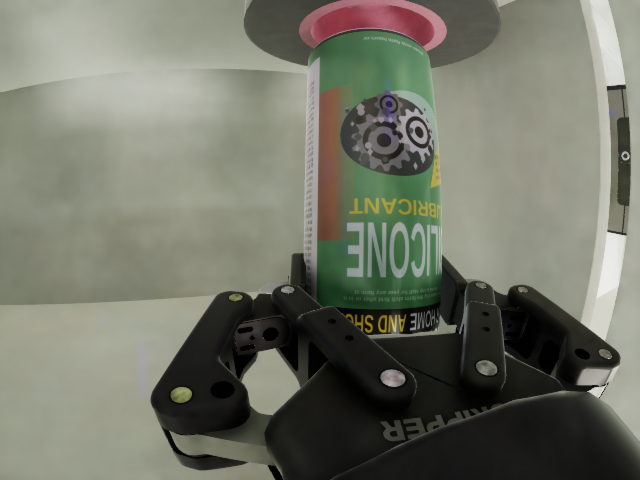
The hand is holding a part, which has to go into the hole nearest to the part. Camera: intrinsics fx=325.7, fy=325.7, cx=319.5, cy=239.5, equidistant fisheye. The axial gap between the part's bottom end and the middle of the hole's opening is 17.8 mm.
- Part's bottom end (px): (368, 61)
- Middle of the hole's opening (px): (373, 34)
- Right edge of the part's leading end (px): (427, 62)
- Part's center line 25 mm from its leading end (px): (370, 100)
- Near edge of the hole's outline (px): (372, 3)
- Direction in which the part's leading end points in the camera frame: [0.01, -1.00, 0.03]
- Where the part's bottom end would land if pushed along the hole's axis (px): (367, 33)
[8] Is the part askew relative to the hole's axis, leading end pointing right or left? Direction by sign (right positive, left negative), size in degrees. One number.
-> -1
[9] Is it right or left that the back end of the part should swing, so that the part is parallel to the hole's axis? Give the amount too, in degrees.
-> Left, 1°
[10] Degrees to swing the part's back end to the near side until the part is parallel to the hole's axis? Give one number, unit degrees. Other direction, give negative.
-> -12
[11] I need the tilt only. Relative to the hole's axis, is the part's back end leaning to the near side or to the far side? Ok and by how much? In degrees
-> Near side, 12°
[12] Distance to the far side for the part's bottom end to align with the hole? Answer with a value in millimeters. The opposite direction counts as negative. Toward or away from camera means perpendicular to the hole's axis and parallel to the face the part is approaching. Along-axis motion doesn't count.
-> 0.7
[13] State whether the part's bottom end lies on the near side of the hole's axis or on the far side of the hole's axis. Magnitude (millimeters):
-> Near side, 0.7 mm
